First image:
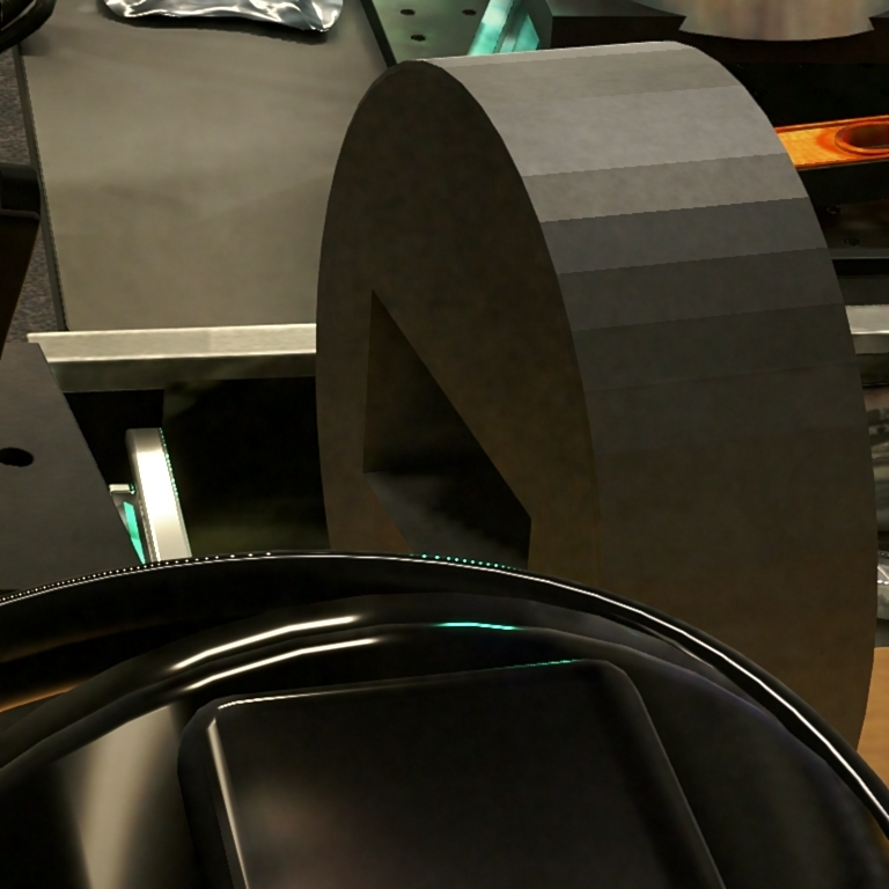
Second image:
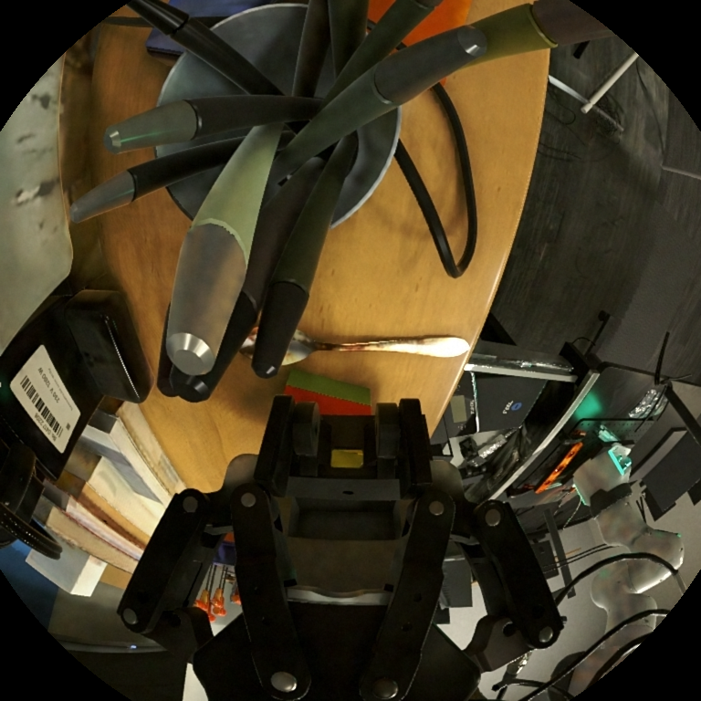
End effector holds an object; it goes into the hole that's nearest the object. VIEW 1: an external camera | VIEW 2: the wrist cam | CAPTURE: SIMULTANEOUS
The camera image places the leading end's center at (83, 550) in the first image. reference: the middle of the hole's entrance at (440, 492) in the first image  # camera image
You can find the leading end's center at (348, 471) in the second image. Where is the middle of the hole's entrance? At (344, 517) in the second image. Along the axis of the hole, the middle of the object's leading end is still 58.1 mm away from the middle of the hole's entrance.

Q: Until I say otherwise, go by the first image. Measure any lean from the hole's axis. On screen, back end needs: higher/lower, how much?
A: Lower, 5°
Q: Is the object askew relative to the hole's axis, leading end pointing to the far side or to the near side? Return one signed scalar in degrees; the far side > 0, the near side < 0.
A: 4
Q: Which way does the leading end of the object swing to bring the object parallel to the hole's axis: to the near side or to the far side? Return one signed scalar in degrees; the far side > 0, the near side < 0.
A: -4
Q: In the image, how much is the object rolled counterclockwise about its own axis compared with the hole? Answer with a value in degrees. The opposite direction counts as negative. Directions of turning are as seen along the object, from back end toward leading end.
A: 0
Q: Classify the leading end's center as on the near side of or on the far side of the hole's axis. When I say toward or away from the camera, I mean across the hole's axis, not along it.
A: far side
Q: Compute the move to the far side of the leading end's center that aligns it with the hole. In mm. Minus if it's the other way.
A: -5.3
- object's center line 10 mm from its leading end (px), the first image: (21, 552)
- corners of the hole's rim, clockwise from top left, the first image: (372, 288), (532, 515), (515, 715), (361, 472)
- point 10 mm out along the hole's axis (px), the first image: (381, 499)
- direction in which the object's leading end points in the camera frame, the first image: [0.93, -0.01, 0.38]
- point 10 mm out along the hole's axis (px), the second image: (344, 512)
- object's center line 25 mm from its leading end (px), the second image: (347, 450)
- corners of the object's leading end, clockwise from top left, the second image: (284, 442), (415, 443), (422, 499), (275, 497)
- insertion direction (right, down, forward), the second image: [0.01, 0.82, 0.58]
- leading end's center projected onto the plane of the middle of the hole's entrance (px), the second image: (349, 511)
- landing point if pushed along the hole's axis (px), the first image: (432, 508)
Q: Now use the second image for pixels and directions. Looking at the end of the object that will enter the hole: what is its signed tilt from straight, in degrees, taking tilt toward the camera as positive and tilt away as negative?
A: -7°
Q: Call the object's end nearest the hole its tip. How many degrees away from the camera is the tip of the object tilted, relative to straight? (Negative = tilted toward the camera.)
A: 7°
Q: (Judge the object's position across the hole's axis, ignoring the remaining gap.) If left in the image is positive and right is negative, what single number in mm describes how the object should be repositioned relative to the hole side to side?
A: +3.5 mm
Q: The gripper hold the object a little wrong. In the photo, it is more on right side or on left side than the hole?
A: Right side
